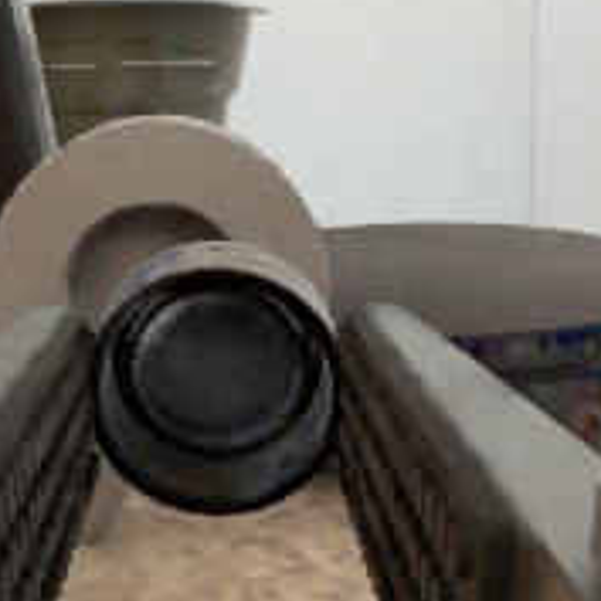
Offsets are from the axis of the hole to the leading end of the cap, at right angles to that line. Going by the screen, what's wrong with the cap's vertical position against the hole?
It's high

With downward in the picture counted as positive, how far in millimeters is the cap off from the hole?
-2.8 mm

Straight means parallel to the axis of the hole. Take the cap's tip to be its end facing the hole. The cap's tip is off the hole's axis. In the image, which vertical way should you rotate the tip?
Down

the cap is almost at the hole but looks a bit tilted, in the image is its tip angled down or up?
its tip is angled up.

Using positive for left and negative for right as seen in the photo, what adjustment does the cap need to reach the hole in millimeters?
+9.8 mm
